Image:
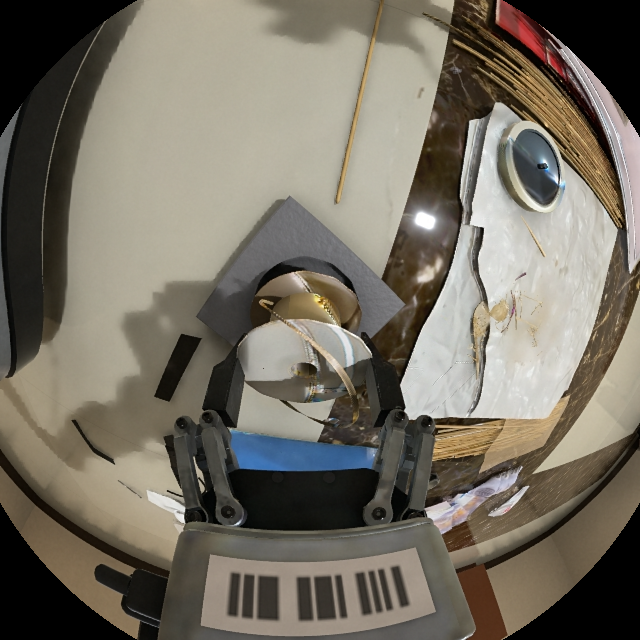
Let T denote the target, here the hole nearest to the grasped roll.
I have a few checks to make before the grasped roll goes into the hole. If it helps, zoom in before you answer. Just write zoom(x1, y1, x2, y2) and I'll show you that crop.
zoom(170, 160, 450, 440)
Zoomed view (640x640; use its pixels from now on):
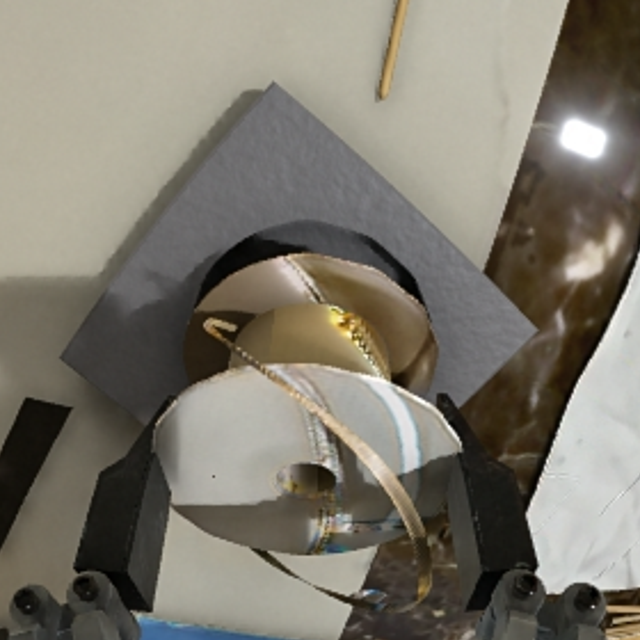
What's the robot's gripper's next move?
Swing the grasped roll's tail end 20 degrees toward the camera, pivoting on its leading end. Then slide it straight in.
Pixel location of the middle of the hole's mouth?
x=309, y=344
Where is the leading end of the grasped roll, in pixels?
x=310, y=363
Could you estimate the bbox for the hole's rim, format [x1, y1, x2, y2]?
[186, 222, 432, 451]
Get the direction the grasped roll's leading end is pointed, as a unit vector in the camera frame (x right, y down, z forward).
[-0.02, -0.68, 0.74]
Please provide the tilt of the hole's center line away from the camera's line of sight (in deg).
21 degrees
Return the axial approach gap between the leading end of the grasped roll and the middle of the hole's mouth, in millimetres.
14.7 mm
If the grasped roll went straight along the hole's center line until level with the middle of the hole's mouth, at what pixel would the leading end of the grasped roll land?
x=311, y=346
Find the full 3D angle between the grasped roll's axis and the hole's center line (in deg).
20 degrees
